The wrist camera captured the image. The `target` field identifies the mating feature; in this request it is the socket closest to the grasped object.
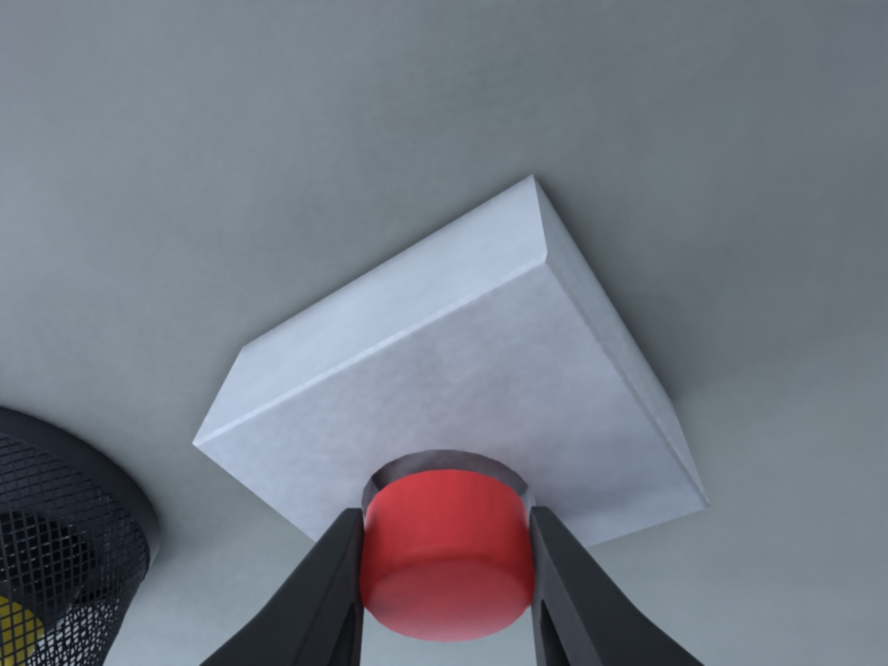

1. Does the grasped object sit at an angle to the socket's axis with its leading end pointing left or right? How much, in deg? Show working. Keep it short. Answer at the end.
Leading end at [446, 522]
10 mm back along its center line: [447, 571]
If it were straight, that would be at [443, 570]
The difference has a component of 3.5 px right
At about 5.72 px/mm, that's 3.5 / 5.72 = 0.6 mm
Its back end leans asin(0.6 / 10) = 3° that way, so its leading end points left
Answer: left, 3°
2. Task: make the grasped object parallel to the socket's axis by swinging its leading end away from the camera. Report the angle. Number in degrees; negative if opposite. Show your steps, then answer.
If it were straight, the grasped object would be seen about 54° from end-on
It's seen about 55° from end-on
Its back end leans 55 - 54 = 1° away from the camera, so its leading end points towards the camera
Answer: 1
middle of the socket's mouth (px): [448, 509]
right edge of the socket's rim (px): [535, 515]
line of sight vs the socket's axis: 52°
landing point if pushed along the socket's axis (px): [447, 507]
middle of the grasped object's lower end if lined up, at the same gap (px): [447, 524]
